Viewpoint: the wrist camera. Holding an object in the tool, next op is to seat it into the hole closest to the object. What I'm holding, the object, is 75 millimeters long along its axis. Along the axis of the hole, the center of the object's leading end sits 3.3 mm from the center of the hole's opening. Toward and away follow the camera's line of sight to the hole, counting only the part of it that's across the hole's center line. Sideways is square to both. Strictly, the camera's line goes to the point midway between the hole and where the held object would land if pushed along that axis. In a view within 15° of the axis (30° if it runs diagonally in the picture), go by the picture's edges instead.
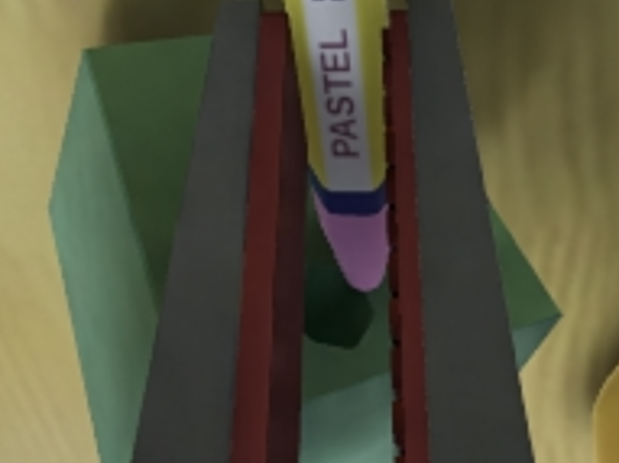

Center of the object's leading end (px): [364, 275]
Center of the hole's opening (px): [332, 304]
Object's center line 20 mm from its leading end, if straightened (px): [413, 185]
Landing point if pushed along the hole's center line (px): [357, 288]
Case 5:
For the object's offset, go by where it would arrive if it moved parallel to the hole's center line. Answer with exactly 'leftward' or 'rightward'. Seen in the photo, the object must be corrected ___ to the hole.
leftward
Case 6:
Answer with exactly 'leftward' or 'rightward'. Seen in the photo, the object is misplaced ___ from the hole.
rightward
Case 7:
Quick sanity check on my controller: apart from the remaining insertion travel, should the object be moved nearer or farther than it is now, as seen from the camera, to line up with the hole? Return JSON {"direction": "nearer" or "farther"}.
{"direction": "nearer"}
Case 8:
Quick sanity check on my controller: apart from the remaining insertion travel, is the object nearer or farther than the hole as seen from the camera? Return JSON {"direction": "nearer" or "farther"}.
{"direction": "farther"}
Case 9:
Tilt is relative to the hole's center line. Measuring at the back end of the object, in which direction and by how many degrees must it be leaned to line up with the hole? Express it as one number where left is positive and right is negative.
-20°
